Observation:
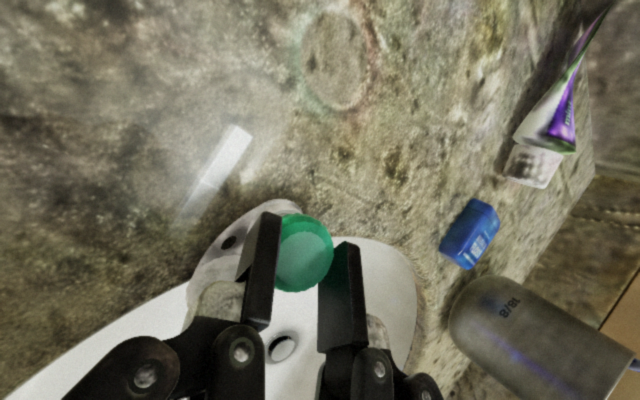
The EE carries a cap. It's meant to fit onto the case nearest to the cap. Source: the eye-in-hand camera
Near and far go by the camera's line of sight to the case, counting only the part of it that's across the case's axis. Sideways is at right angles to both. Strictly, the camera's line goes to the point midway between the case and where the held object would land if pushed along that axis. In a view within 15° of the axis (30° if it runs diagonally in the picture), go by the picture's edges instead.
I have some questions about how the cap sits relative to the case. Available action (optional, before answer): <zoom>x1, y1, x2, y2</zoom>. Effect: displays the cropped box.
<zoom>240, 180, 370, 310</zoom>
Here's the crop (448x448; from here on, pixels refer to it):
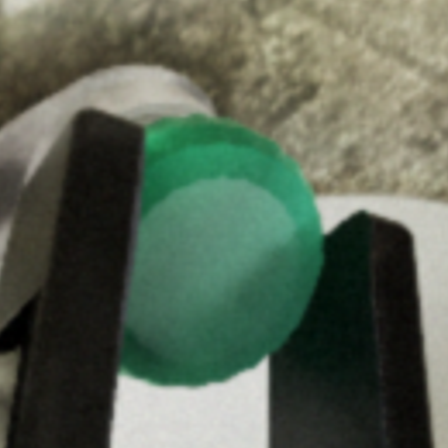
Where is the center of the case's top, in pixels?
(148, 201)
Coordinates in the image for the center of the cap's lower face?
(184, 241)
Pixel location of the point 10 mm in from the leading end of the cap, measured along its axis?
(212, 271)
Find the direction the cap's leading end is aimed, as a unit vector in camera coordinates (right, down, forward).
[-0.40, -0.16, 0.90]
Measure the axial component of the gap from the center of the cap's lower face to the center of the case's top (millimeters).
7
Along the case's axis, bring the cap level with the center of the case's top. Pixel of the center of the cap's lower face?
(161, 215)
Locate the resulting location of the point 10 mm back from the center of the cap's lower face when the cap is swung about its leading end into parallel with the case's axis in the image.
(222, 285)
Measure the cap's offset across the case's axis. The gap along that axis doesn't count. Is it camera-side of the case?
No.
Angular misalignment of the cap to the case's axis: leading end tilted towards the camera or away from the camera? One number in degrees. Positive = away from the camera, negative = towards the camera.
14
